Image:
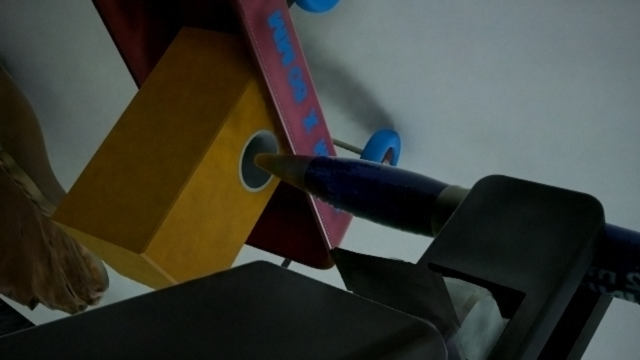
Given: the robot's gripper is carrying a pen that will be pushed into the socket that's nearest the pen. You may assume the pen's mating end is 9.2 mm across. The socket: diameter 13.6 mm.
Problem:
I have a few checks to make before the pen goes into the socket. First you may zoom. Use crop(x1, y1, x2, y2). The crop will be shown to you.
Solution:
crop(160, 30, 410, 280)
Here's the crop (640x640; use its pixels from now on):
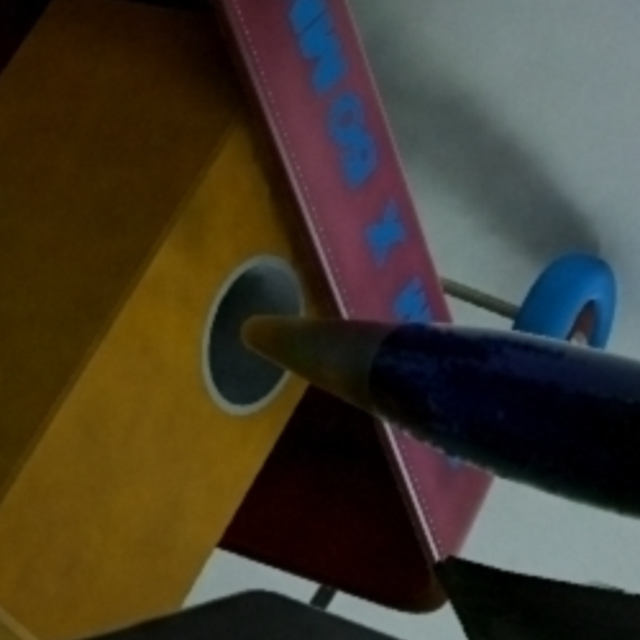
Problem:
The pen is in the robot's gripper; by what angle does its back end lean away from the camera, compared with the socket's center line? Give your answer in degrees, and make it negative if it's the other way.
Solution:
-9
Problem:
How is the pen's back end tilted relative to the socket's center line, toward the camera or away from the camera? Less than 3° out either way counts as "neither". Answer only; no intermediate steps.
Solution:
toward
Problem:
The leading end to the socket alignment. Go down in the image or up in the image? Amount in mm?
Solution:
0 mm
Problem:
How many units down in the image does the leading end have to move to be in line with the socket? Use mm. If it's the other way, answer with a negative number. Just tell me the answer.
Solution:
0
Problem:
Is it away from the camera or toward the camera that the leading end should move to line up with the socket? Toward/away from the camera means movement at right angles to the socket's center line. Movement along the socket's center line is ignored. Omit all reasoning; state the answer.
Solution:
away
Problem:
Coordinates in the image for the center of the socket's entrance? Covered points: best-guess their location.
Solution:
x=255, y=335
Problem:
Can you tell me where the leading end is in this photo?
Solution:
x=249, y=330
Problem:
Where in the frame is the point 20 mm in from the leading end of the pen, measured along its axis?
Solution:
x=416, y=377
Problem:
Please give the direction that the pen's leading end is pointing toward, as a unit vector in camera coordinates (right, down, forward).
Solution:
[-0.73, -0.21, 0.65]
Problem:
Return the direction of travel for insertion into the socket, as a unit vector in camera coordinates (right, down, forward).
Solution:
[-0.82, -0.22, 0.52]
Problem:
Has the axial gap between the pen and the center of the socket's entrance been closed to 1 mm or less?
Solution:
no
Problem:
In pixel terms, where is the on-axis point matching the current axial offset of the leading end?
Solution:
x=304, y=348
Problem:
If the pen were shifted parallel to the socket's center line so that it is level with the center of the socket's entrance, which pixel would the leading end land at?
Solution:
x=198, y=317
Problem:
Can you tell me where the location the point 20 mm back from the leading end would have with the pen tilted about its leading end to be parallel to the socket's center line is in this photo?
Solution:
x=438, y=381
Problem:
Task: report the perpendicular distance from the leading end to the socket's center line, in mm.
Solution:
9
